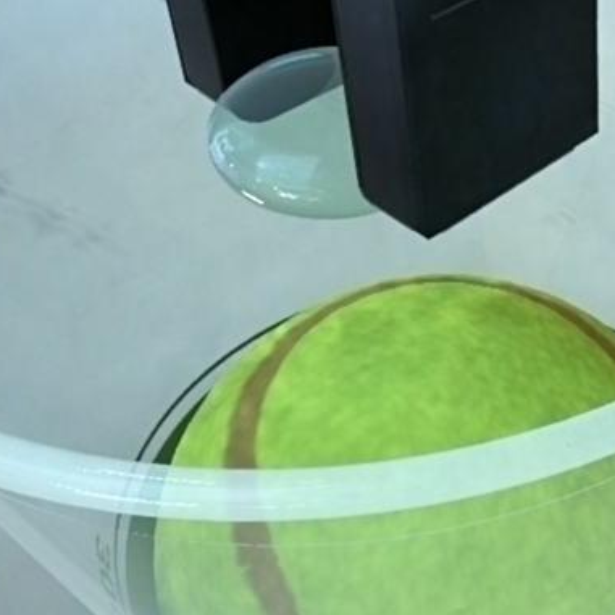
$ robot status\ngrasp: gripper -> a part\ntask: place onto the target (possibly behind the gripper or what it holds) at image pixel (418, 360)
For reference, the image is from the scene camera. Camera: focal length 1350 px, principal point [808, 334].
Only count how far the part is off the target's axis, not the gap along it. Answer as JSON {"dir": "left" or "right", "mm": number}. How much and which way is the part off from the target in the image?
{"dir": "left", "mm": 4}
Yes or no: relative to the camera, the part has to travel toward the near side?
No
